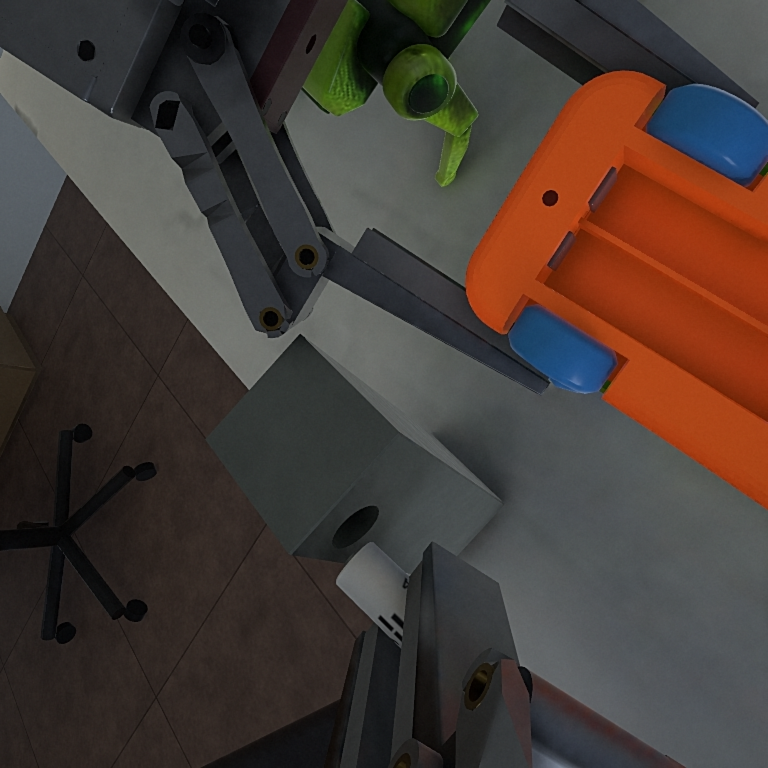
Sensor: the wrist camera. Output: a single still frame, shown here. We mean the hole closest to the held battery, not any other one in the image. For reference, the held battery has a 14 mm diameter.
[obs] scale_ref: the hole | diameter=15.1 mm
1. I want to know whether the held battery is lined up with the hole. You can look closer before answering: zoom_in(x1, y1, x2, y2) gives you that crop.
zoom_in(280, 460, 480, 660)
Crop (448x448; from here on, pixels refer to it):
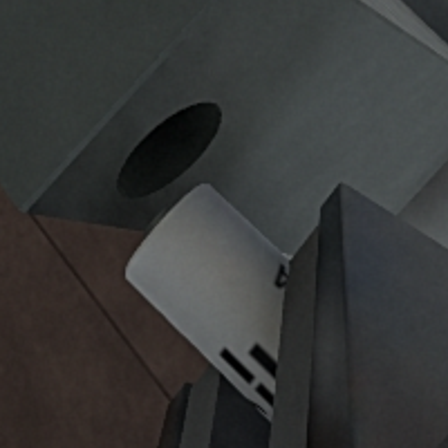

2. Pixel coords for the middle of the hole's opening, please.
(170, 150)

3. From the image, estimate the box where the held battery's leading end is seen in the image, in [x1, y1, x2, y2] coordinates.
[116, 175, 196, 265]

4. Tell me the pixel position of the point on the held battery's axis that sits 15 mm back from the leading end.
(252, 312)

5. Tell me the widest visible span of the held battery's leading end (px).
119 px

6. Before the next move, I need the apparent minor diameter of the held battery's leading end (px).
16 px

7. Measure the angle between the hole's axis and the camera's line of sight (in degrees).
66.3 degrees

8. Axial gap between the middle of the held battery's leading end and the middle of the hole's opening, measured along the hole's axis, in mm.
3.6 mm

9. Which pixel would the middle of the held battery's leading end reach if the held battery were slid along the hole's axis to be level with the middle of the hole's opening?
(139, 197)

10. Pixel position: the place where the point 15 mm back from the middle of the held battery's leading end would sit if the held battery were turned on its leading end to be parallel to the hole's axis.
(237, 320)

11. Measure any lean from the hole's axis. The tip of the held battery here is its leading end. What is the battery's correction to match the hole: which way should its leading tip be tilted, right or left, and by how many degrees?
Right, 7.0 degrees

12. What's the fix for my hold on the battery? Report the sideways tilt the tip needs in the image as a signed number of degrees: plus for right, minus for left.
7.0°

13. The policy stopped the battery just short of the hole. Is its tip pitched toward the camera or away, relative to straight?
Its tip is pitched toward the camera.

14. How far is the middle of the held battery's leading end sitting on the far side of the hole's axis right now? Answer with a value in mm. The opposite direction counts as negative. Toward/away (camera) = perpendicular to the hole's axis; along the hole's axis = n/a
4.3

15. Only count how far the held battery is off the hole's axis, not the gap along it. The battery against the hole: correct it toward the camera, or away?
toward the camera

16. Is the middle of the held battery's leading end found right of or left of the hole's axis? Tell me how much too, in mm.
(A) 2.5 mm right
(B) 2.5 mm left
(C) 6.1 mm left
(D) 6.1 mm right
C
